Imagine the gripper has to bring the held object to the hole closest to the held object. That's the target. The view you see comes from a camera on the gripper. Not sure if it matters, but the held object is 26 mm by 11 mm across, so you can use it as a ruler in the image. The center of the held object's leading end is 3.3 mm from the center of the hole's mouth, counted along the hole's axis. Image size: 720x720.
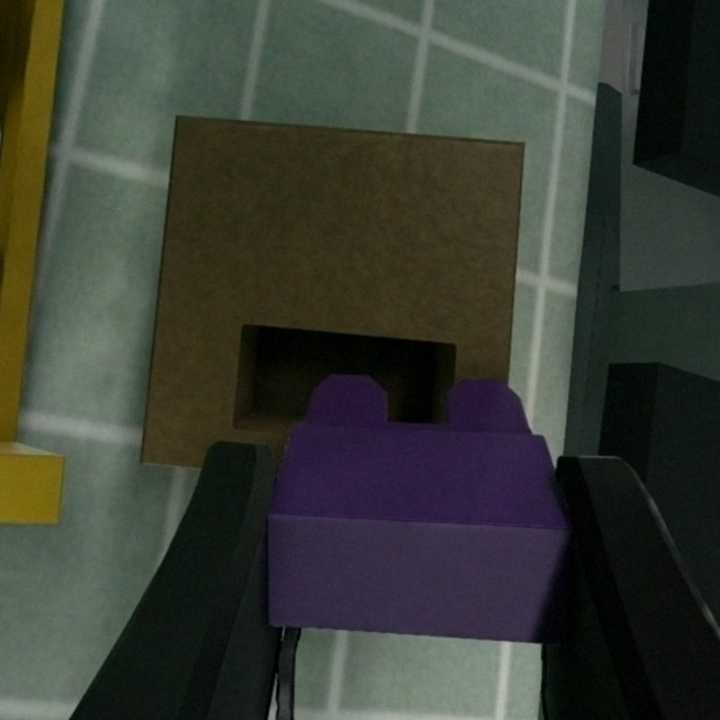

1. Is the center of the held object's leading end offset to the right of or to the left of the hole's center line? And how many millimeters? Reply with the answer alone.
9.3 mm right

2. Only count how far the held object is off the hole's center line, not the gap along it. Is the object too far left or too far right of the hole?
right

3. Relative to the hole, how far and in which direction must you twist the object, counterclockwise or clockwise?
Twist it 4° clockwise.

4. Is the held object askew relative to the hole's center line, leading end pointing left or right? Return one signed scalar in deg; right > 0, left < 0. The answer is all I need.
+4

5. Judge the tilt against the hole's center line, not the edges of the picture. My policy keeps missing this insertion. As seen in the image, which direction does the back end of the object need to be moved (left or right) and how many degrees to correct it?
Right, 4 degrees

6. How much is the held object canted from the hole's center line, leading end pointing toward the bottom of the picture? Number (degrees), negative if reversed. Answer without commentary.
-16

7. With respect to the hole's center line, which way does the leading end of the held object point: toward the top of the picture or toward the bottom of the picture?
up

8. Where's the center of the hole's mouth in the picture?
(344, 386)

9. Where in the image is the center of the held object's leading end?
(415, 389)

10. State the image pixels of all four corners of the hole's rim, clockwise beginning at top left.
(242, 323), (456, 343), (449, 450), (232, 428)

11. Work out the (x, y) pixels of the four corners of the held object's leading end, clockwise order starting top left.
(324, 371), (508, 378), (507, 407), (324, 400)

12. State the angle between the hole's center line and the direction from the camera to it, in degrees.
3

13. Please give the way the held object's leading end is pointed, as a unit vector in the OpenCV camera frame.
[0.13, -0.18, 0.98]

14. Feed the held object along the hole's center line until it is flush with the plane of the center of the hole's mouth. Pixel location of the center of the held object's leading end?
(413, 388)

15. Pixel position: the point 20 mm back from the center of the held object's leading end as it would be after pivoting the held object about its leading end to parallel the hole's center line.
(428, 401)

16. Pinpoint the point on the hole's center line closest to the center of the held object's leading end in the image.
(344, 387)
